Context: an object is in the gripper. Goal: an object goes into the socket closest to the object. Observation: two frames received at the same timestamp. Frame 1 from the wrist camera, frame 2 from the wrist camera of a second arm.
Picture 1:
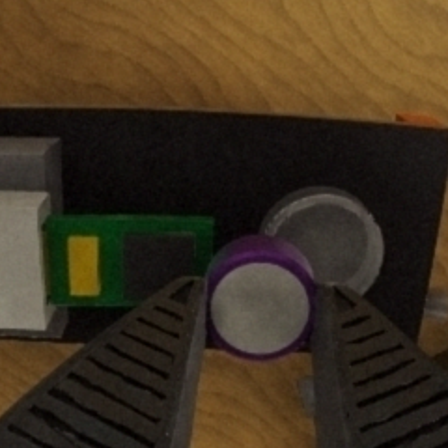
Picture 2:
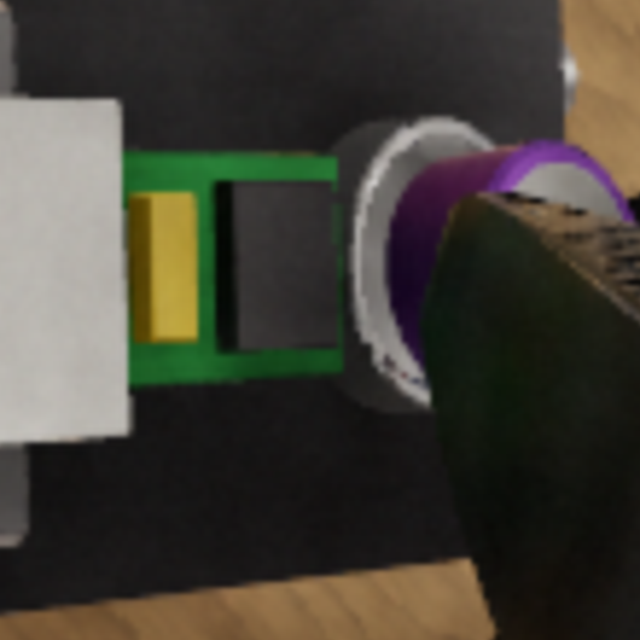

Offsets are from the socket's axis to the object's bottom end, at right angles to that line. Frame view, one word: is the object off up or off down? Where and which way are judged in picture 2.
down

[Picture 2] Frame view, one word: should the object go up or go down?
up

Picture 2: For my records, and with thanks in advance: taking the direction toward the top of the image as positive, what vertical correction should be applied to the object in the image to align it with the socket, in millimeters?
+1.2 mm

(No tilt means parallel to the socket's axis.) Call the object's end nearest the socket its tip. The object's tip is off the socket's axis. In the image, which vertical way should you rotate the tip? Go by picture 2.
Up

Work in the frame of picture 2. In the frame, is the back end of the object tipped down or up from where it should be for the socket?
up

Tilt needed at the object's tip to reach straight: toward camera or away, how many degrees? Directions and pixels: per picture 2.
Toward, 4°

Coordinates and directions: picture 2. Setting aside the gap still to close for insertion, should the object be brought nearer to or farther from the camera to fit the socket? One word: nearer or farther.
farther

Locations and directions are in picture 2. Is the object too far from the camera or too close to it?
Too close to the camera, by 12.2 mm.
